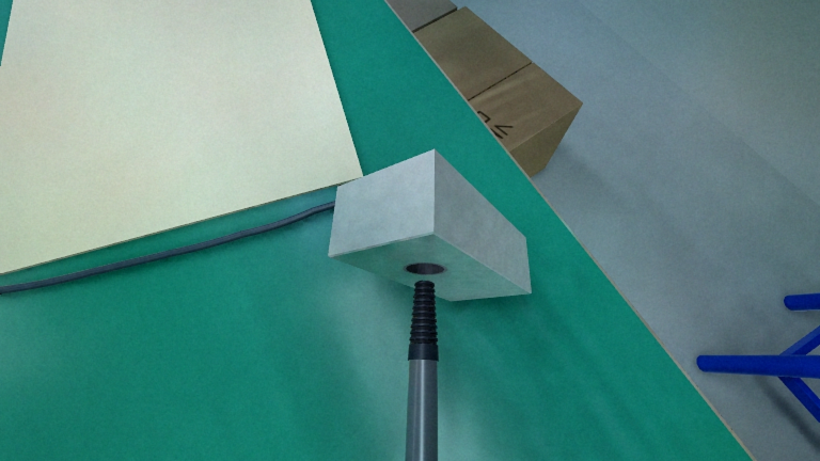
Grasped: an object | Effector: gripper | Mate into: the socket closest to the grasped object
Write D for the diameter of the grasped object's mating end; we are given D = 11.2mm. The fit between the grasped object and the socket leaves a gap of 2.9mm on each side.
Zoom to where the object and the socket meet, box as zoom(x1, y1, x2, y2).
zoom(370, 240, 500, 370)
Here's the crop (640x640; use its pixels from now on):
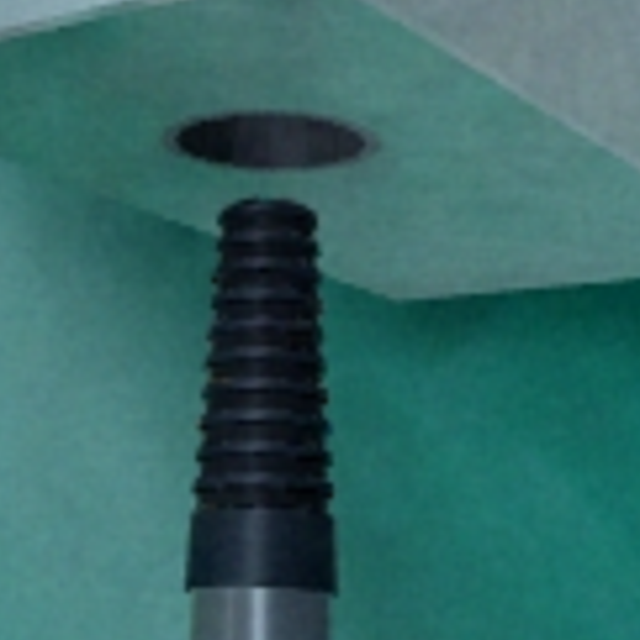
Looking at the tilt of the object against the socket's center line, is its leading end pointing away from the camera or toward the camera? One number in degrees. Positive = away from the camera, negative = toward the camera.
3
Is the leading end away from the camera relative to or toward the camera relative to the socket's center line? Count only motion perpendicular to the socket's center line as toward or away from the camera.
Toward
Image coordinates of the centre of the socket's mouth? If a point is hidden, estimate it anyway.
(270, 142)
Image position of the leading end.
(268, 206)
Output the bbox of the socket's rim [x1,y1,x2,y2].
[176, 114, 365, 168]
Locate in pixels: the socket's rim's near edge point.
(270, 114)
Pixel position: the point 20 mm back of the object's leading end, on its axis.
(264, 447)
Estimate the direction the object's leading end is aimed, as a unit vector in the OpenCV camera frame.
[0.04, -0.90, 0.43]
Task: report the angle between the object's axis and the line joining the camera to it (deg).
73
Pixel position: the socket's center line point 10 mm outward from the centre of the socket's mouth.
(268, 251)
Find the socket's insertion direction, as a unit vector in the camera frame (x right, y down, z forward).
[0.04, -0.92, 0.39]
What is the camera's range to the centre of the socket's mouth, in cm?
15.2 cm
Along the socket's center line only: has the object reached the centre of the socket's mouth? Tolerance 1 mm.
No
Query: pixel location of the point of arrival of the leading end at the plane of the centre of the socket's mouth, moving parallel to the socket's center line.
(270, 120)
